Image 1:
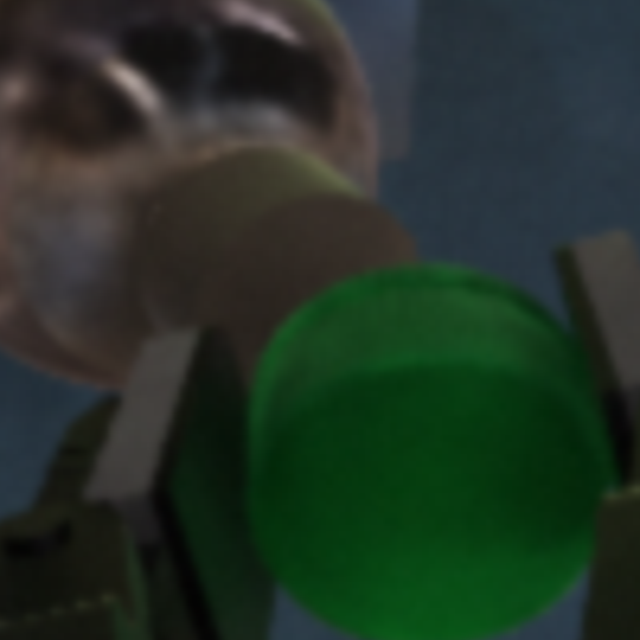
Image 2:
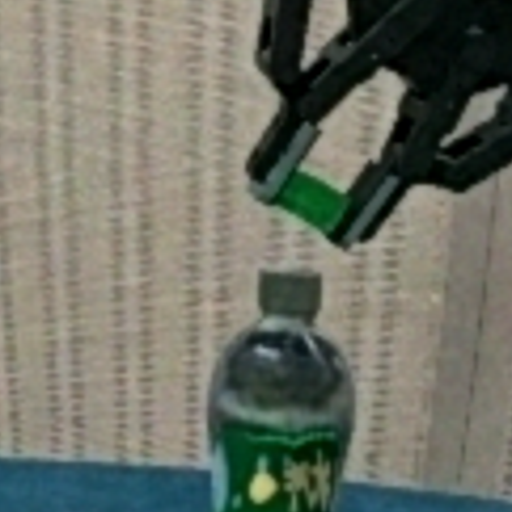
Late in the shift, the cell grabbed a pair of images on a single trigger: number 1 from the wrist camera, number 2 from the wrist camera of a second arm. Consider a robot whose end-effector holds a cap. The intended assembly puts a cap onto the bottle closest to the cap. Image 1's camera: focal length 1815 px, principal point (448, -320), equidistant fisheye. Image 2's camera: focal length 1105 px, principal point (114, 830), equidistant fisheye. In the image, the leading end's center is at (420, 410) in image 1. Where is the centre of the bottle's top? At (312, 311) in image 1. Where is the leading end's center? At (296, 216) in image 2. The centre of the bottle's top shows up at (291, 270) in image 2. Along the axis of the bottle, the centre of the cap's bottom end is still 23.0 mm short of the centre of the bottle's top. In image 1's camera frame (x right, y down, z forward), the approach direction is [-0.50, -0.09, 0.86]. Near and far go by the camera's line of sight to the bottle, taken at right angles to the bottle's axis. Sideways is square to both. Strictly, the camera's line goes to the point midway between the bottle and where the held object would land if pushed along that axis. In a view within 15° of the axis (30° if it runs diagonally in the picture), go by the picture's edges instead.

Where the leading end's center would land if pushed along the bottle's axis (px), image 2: (292, 271)
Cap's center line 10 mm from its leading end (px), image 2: (308, 195)
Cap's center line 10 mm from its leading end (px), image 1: (426, 468)
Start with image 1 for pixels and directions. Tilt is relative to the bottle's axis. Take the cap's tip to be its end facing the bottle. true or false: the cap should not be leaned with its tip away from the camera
true
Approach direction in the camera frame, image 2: [-0.02, 0.81, 0.59]
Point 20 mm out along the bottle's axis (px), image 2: (294, 223)
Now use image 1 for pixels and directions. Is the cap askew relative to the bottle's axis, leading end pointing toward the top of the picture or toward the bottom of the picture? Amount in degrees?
20° up
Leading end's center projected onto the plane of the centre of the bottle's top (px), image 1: (308, 313)
